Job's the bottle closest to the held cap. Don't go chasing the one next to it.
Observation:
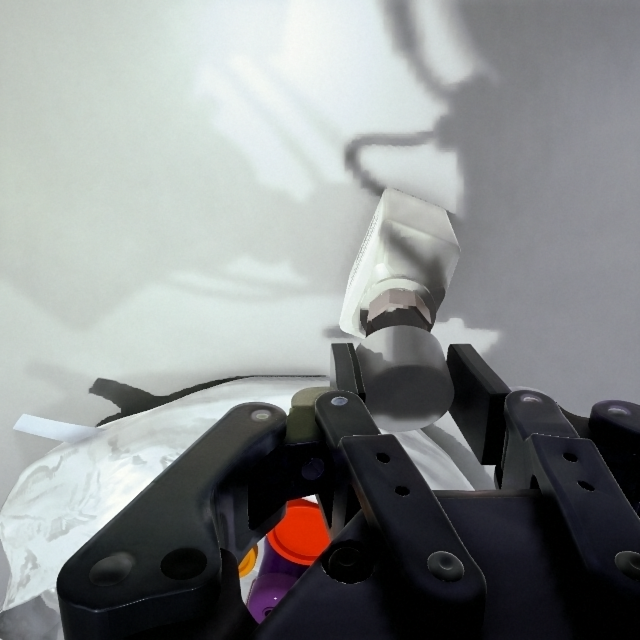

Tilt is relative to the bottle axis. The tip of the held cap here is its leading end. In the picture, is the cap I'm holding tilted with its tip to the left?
Yes
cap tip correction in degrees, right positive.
8
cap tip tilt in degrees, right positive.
-8
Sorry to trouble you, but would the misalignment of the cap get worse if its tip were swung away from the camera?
No
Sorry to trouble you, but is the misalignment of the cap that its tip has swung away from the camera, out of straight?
No
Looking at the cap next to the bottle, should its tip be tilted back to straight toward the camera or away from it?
Its tip should be tilted back away from the camera.
